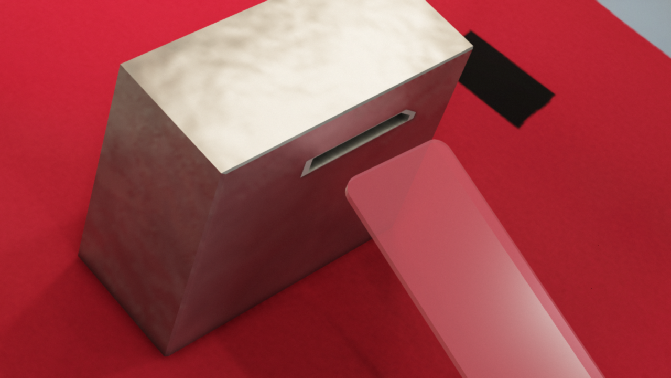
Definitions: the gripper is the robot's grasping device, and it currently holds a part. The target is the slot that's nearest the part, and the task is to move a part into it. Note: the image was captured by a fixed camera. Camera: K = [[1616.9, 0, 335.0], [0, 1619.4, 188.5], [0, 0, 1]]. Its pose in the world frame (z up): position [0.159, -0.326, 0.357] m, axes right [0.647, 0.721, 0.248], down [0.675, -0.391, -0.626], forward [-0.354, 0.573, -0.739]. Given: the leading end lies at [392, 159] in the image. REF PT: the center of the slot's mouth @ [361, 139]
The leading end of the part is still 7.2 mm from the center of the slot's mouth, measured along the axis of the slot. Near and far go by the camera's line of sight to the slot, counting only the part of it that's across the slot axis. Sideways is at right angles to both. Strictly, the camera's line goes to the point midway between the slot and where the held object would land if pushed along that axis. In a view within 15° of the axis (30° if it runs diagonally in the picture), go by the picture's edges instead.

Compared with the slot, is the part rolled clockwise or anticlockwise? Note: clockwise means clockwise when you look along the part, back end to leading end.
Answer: Anticlockwise
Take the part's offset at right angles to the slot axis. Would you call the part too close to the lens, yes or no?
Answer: No
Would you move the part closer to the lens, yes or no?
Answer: Yes
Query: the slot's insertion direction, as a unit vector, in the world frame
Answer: [-1.00, 0.00, 0.00]
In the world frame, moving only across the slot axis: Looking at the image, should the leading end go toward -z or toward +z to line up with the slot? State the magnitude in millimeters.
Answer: +z, 5.4 mm
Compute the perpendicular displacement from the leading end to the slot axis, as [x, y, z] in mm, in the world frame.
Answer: [0.0, -7.1, 5.4]
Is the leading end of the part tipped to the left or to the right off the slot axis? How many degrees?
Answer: Right, 10.7°
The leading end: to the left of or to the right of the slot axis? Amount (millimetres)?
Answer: Right, 2.0 mm
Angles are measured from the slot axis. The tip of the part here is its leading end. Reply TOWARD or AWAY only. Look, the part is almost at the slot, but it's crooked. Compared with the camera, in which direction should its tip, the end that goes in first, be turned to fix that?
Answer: AWAY
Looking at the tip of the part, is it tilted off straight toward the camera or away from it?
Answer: Toward
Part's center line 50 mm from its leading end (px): [492, 311]
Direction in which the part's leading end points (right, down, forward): [-0.52, -0.81, 0.28]
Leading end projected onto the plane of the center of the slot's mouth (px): [374, 142]
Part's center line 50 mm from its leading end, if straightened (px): [518, 287]
